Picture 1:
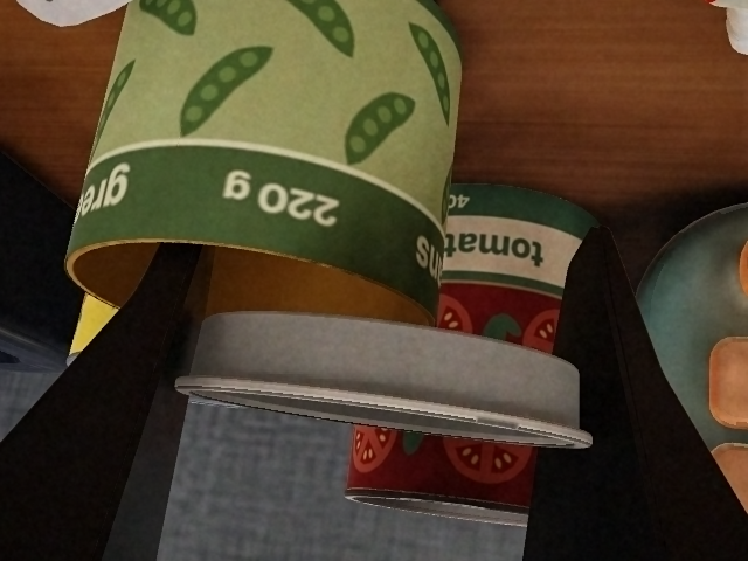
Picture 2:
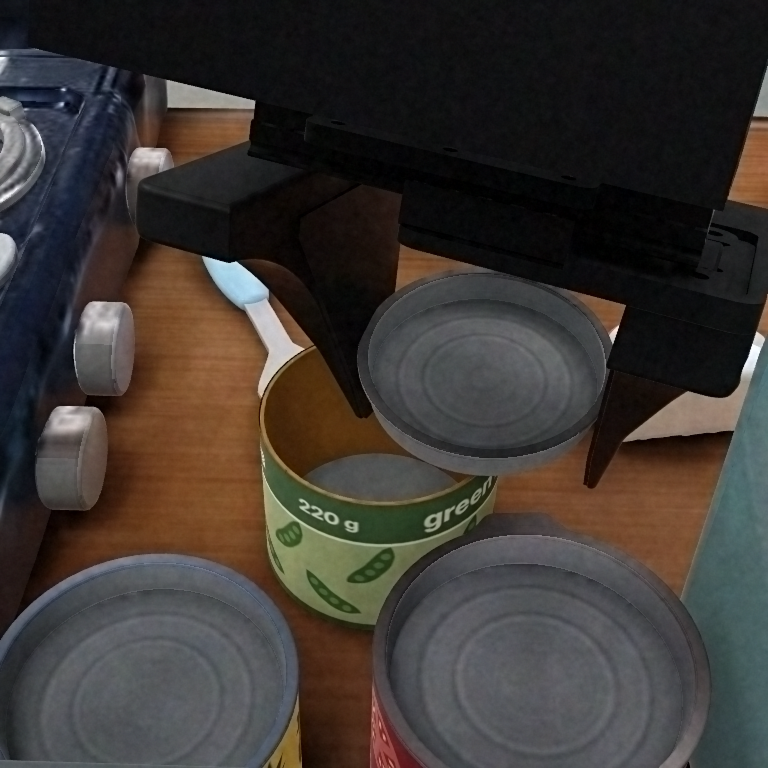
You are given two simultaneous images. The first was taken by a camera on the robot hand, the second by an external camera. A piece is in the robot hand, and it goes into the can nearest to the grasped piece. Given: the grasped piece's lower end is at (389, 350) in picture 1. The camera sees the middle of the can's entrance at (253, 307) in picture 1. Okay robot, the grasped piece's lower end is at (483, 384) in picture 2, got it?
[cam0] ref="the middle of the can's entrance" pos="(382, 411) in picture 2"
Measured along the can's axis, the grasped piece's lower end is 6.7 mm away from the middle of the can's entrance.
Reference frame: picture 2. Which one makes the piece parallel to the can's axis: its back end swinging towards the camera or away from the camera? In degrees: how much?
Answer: away, 5°

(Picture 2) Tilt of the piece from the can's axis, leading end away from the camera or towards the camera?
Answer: away

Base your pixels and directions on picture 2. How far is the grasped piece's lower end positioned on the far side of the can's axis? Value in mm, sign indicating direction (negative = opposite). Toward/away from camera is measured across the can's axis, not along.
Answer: 5.6

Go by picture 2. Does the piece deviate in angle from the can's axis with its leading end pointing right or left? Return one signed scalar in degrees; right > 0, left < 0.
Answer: 1
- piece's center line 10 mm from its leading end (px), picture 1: (380, 414)
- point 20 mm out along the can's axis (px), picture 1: (232, 422)
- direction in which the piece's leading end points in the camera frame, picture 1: [0.13, -0.97, 0.21]
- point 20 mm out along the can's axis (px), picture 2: (383, 353)
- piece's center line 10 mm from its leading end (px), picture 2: (485, 357)
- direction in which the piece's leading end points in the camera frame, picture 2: [0.01, 0.66, 0.75]
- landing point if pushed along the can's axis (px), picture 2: (481, 402)
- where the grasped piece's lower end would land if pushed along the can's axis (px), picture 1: (394, 310)
